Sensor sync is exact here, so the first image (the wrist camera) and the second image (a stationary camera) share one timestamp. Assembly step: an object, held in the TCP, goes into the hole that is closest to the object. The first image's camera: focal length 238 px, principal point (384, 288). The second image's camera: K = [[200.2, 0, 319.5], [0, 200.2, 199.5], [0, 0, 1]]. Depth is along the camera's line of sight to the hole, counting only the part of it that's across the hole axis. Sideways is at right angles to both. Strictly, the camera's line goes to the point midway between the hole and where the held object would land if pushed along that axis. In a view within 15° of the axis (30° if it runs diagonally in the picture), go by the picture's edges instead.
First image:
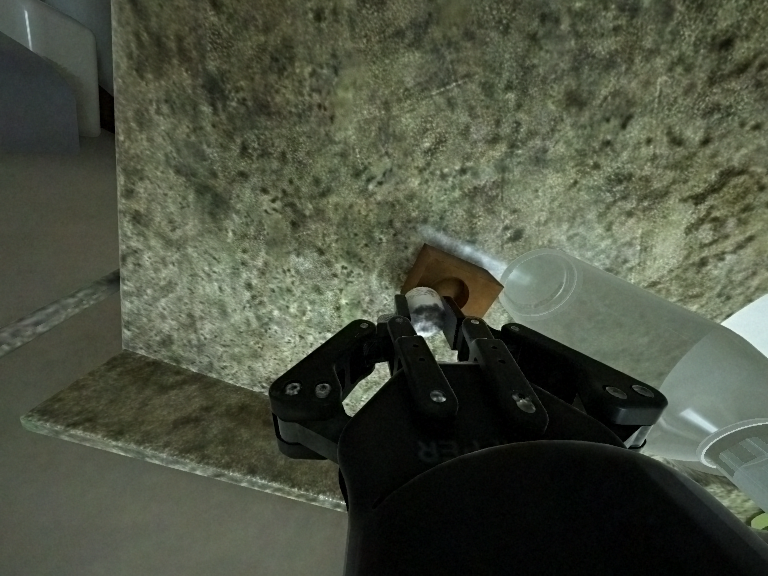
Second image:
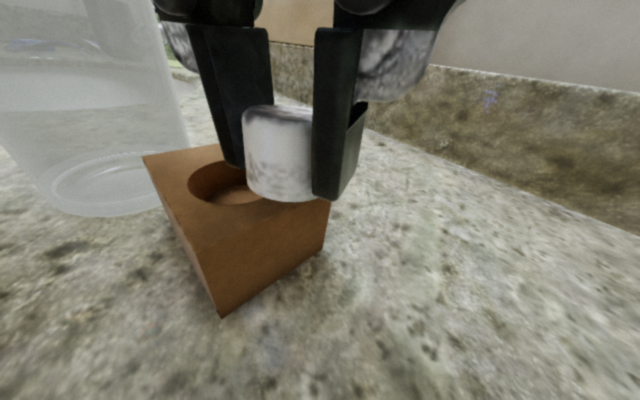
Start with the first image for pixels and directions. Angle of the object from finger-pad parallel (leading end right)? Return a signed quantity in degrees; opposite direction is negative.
0

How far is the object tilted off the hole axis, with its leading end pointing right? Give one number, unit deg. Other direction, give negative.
0

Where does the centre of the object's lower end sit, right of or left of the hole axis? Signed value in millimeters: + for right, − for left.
-19.9

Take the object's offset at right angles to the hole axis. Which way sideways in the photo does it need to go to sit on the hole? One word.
right

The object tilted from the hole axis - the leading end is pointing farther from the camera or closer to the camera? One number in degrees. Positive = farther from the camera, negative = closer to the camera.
-5

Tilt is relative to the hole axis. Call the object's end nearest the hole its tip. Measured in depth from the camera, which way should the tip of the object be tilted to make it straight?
Away from the camera
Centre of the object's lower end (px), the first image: (421, 303)
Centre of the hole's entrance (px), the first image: (447, 296)
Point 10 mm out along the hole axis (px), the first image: (450, 302)
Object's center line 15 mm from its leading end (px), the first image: (424, 315)
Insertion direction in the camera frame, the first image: [0.03, -0.43, 0.90]
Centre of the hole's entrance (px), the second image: (237, 177)
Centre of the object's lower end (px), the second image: (290, 179)
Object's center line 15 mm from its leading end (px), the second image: (292, 136)
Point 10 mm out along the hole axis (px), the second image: (233, 152)
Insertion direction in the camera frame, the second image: [-0.12, 0.80, 0.59]
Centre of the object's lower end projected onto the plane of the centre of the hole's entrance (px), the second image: (290, 188)
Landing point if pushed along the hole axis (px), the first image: (420, 301)

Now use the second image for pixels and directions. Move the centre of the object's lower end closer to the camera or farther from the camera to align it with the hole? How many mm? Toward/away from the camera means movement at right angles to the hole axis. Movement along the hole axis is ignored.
8.3 mm farther

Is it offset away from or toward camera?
Toward
